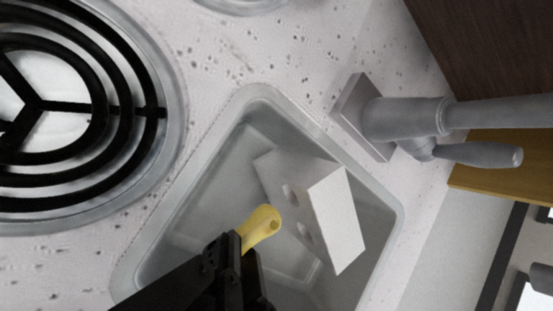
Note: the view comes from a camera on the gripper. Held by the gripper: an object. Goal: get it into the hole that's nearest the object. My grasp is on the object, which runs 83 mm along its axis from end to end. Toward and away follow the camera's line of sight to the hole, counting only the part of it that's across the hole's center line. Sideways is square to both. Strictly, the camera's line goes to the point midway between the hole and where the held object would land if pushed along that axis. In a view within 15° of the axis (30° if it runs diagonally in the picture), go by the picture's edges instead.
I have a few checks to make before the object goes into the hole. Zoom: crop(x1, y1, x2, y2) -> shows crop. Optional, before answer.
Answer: crop(210, 170, 330, 290)
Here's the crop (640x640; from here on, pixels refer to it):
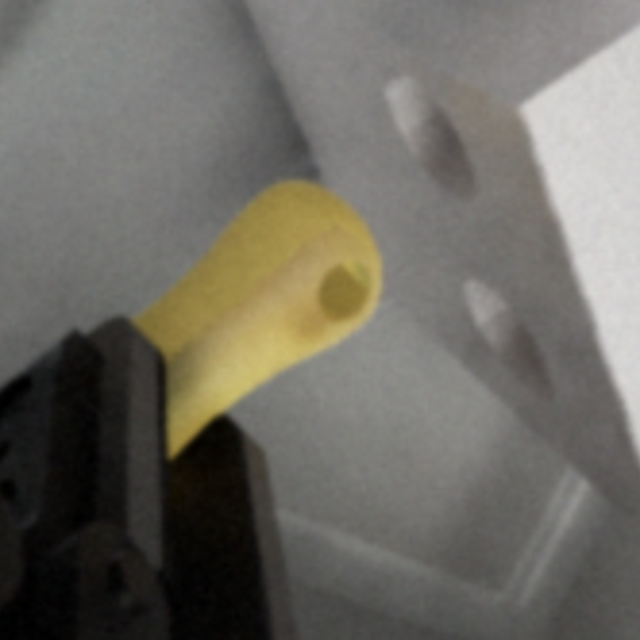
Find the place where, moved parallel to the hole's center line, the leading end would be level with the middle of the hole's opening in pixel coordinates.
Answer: (466, 144)
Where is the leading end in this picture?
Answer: (359, 216)
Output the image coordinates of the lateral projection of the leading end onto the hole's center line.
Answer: (326, 202)
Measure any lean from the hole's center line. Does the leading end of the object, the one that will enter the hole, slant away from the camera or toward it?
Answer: toward
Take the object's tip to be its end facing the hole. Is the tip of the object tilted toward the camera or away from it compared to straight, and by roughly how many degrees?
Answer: Toward the camera, 5°
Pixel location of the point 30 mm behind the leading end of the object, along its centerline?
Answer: (185, 360)
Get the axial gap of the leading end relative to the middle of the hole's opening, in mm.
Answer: 19.6 mm
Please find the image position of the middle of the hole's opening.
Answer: (428, 134)
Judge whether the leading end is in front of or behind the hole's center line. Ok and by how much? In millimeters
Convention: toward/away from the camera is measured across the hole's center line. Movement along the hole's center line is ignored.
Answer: In front, 12.7 mm
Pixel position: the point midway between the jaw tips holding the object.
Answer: (129, 463)
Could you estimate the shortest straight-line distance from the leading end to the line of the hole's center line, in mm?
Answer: 13.4 mm
